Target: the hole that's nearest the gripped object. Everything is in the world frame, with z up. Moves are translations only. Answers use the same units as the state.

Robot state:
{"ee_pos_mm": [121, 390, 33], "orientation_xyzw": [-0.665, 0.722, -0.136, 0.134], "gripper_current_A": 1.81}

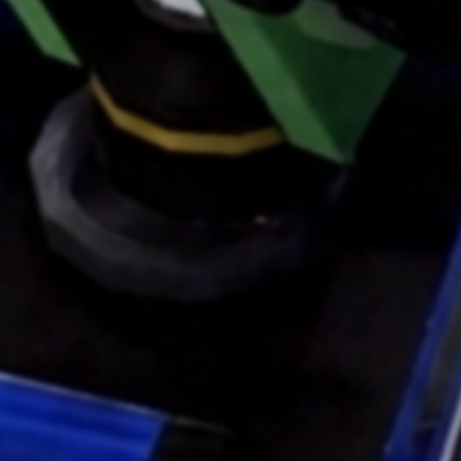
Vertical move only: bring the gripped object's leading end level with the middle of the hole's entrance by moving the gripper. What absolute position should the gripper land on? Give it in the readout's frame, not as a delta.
[121, 390, 28]
